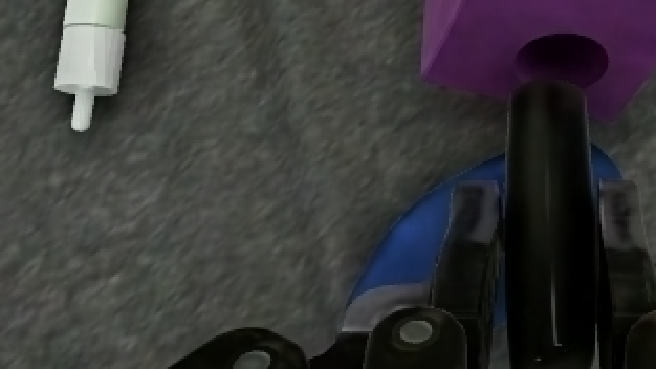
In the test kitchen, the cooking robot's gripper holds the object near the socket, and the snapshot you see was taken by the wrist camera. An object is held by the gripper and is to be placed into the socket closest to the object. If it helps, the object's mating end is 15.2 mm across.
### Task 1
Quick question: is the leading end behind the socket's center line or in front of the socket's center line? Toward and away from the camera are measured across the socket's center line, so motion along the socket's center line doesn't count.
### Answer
behind
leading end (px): (547, 98)
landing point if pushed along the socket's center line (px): (546, 72)
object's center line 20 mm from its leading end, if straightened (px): (552, 191)
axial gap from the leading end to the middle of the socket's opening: 6.1 mm
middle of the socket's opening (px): (561, 64)
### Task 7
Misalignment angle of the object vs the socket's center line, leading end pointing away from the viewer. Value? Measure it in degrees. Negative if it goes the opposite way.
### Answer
-5.4
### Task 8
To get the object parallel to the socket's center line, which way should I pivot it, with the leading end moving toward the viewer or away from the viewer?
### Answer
away
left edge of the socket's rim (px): (513, 67)
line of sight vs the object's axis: 58.9 deg
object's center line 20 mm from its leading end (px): (548, 197)
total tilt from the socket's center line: 5.8 deg
